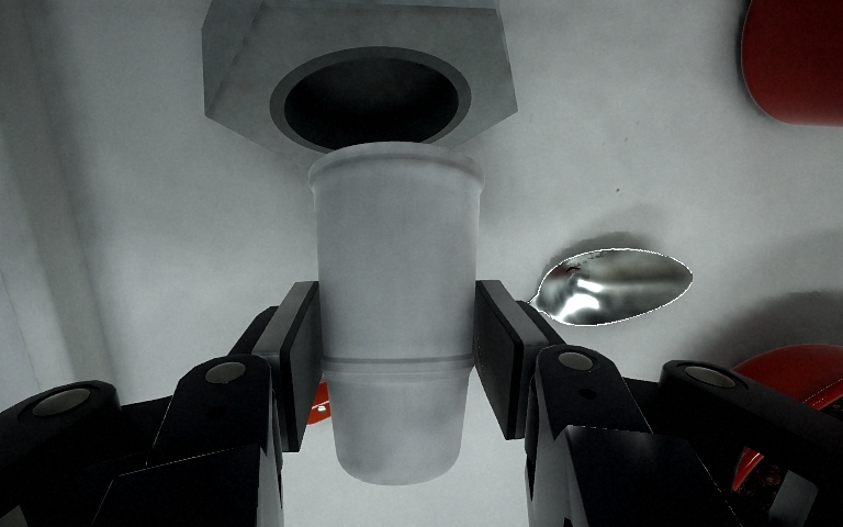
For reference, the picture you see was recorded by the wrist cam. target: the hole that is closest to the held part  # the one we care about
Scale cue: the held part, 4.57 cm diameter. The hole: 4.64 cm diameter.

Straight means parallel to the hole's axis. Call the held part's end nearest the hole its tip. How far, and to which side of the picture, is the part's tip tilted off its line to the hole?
6° to the right

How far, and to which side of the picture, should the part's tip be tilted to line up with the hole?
6° to the left

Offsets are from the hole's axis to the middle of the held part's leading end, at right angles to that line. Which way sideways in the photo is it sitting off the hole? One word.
right

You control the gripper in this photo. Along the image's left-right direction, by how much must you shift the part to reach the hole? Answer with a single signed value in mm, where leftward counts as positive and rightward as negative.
+4.3 mm

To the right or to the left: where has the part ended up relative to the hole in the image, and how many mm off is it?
To the right, 4.3 mm
